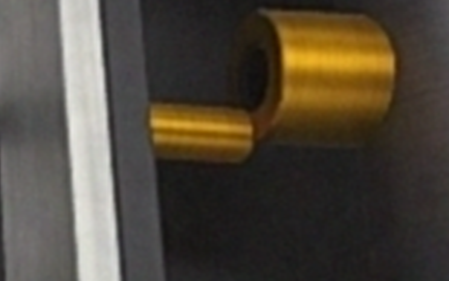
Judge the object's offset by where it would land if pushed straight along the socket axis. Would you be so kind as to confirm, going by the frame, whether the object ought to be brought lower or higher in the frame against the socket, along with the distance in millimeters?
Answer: Higher, 9.0 mm

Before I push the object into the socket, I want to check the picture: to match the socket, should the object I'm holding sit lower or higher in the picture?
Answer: higher

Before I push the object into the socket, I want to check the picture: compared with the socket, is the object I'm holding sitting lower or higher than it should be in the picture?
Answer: lower
